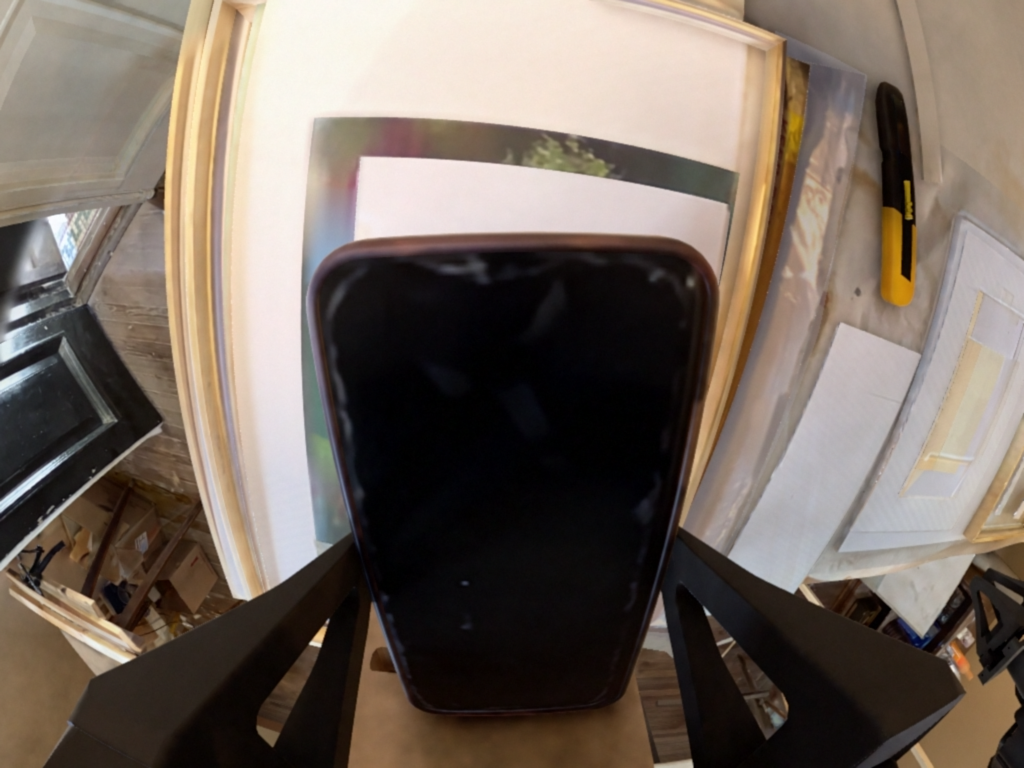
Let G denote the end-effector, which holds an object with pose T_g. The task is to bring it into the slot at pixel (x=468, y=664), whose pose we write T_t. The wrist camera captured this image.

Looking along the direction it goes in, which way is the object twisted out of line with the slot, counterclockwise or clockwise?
It's twisted 2° counterclockwise out of line.

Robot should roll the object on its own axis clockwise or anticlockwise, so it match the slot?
clockwise

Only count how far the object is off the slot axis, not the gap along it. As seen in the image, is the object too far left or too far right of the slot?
Too far right

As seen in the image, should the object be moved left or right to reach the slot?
Left

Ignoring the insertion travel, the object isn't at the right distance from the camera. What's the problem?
It's too close to the camera.

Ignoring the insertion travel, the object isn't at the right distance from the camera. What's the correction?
Move it farther from the camera.

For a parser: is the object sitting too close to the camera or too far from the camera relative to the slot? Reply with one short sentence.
It is too close to the camera.
